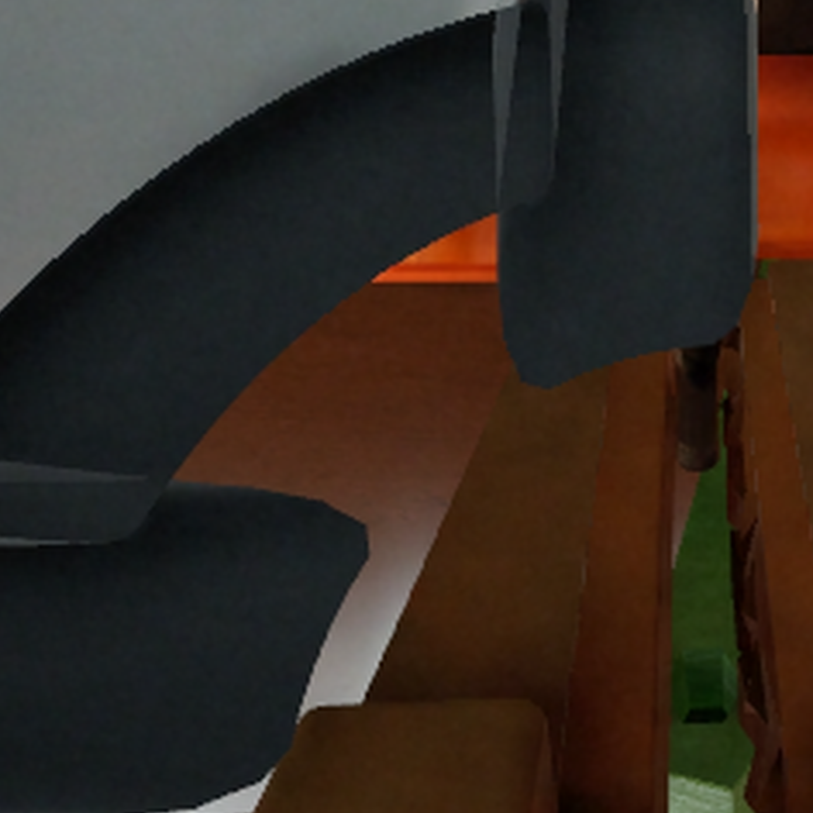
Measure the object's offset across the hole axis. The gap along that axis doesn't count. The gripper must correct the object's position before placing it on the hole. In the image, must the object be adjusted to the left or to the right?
To the left
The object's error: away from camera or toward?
Away from the camera.
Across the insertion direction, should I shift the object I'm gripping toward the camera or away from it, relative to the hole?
I should shift it toward the camera.
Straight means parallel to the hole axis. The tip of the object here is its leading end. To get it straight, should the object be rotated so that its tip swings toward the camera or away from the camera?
Away from the camera
